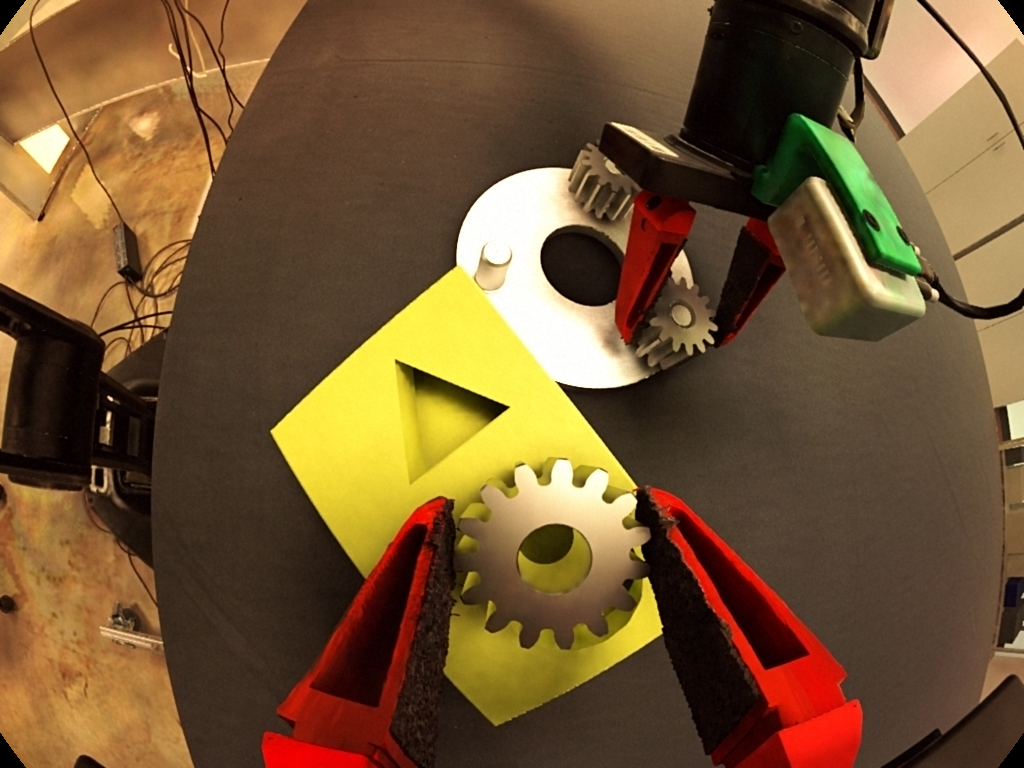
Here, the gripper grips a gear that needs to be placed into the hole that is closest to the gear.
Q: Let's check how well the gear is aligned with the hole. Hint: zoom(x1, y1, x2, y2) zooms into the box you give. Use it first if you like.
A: zoom(350, 288, 830, 768)
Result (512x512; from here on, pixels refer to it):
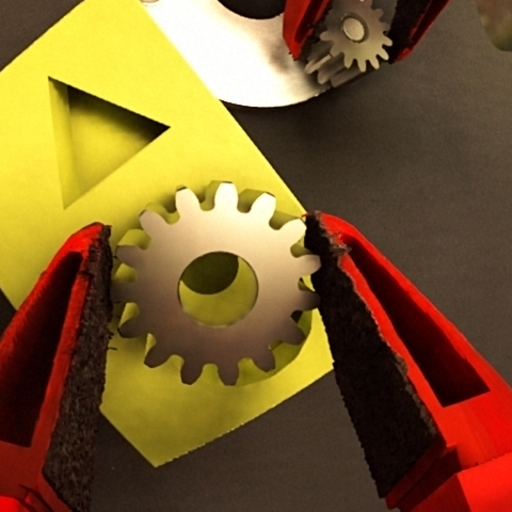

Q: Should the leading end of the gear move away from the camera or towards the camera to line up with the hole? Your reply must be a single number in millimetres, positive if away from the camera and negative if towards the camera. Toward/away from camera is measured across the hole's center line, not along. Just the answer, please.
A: 17.2

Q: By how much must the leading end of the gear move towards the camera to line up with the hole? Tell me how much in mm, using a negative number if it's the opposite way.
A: -17.2

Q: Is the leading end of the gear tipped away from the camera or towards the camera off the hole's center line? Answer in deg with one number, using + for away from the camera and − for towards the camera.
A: 5.1

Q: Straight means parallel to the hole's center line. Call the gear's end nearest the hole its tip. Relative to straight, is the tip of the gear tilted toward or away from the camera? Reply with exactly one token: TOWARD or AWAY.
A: AWAY

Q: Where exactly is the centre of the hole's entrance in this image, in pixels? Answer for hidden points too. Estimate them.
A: (232, 319)

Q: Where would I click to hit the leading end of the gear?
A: (208, 265)

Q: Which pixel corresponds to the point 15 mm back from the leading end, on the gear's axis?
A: (213, 278)

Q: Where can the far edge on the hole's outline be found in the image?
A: (226, 386)

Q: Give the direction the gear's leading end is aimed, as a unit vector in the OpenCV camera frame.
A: [0.00, 0.16, 0.99]

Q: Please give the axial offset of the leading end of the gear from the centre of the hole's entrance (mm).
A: 7.1 mm

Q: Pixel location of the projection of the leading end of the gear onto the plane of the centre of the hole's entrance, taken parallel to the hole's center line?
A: (209, 257)
